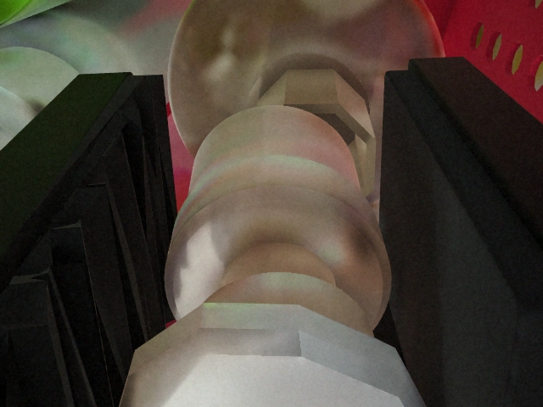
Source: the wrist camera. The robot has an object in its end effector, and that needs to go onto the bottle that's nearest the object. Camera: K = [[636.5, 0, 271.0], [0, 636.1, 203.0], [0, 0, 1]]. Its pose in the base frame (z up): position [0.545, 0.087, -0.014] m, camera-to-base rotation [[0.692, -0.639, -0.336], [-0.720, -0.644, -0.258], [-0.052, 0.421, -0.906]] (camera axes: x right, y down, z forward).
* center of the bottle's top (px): x=311, y=166
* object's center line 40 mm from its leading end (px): x=269, y=384
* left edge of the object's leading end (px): x=191, y=180
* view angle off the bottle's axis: 22°
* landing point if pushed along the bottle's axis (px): x=275, y=174
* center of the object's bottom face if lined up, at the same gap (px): x=311, y=175
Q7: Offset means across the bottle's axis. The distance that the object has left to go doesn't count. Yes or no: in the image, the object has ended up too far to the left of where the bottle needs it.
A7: Yes
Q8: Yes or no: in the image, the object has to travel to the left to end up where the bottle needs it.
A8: No
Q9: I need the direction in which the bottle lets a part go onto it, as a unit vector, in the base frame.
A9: [0.00, 0.00, -1.00]
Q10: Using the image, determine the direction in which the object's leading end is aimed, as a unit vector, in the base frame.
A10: [0.02, 0.07, -1.00]
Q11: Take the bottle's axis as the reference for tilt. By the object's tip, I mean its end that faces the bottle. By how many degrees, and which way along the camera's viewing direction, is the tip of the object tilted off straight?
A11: 3° toward the camera
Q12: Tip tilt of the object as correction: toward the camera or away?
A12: As correction, the tip should be tilted 3° away from the camera.
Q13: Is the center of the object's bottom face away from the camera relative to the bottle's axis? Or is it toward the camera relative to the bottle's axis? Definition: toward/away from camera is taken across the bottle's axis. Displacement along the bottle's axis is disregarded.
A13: away
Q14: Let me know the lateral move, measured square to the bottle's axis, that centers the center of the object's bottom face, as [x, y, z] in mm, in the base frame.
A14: [4.7, -2.9, 0.0]
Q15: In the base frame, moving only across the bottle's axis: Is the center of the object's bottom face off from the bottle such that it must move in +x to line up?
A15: yes
